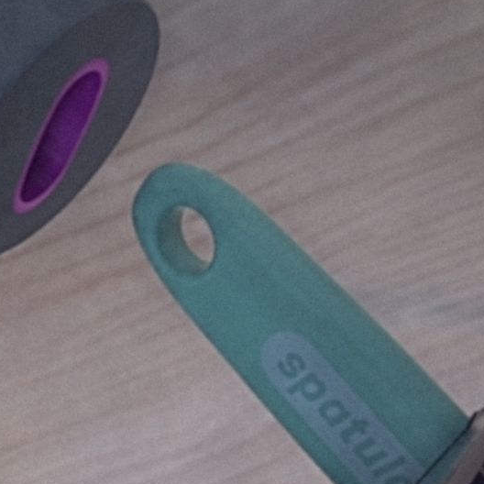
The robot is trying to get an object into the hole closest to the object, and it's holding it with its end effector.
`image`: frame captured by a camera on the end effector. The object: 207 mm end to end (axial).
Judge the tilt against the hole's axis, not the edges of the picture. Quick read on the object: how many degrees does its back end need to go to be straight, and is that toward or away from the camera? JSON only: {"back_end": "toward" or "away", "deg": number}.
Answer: {"back_end": "away", "deg": 4}

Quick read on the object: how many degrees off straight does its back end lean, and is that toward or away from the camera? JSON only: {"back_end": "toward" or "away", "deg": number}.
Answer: {"back_end": "toward", "deg": 4}

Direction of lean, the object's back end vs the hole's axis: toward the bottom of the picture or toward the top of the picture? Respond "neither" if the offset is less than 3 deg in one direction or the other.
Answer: Down

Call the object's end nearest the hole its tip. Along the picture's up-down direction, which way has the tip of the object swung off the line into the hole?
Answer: Upward
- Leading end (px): (146, 180)
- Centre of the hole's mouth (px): (60, 139)
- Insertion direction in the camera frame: [-0.77, -0.63, 0.00]
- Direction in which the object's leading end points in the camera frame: [-0.68, -0.73, 0.06]
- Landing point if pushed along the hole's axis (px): (73, 120)
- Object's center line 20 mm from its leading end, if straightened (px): (287, 296)
